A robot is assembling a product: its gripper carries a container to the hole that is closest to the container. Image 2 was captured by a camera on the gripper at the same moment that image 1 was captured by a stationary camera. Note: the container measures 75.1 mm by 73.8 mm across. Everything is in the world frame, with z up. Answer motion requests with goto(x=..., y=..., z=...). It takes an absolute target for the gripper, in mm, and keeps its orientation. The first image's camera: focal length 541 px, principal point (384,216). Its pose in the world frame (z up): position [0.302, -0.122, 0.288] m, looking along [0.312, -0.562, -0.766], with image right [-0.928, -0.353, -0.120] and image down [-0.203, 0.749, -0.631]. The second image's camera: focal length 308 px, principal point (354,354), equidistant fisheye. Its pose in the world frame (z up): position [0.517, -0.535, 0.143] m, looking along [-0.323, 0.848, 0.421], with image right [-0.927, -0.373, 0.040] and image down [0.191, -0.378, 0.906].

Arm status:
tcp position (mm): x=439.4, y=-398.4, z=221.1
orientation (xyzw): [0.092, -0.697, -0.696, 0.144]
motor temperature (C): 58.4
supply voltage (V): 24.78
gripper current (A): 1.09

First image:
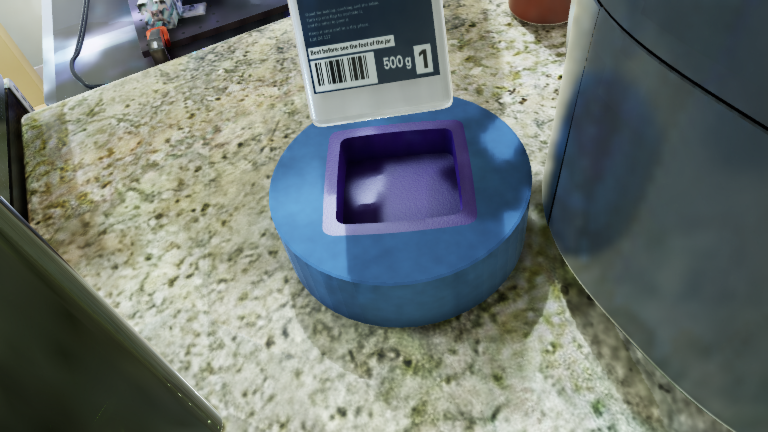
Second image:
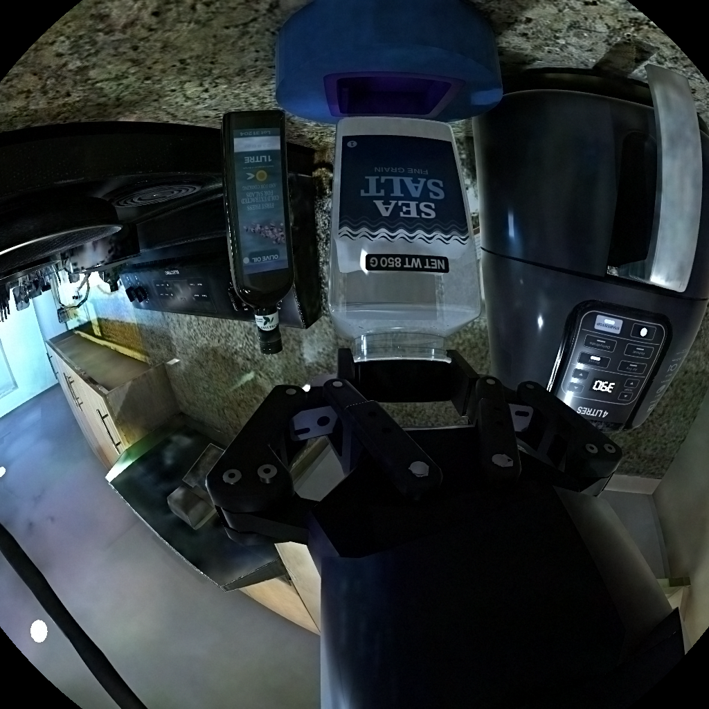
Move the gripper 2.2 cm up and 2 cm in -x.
goto(x=419.4, y=-398.4, z=243.1)

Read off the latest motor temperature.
58.4 C
